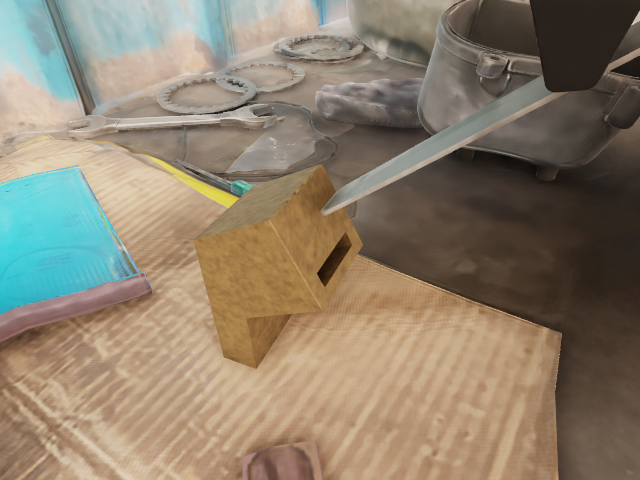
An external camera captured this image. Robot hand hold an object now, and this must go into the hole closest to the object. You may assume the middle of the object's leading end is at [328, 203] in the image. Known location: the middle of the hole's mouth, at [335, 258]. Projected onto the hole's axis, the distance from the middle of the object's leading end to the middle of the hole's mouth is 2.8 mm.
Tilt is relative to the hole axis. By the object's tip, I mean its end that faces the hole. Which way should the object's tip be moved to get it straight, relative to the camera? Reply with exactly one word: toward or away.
toward
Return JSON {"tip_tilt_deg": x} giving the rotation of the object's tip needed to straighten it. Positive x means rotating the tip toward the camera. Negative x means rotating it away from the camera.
{"tip_tilt_deg": 5}
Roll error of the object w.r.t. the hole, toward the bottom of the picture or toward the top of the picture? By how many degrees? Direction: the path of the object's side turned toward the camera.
Up, 1°
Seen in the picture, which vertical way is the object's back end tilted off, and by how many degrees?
Up, 10°
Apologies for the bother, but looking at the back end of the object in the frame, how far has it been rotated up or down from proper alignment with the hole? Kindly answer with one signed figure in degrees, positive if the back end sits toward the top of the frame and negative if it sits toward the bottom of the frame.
+10°
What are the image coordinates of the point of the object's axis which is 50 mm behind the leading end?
[433, 147]
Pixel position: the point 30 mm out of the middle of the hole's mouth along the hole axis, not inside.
[400, 246]
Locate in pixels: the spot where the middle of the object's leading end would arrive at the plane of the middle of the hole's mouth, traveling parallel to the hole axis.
[323, 204]
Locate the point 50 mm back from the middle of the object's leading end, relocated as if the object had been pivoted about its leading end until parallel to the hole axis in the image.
[446, 172]
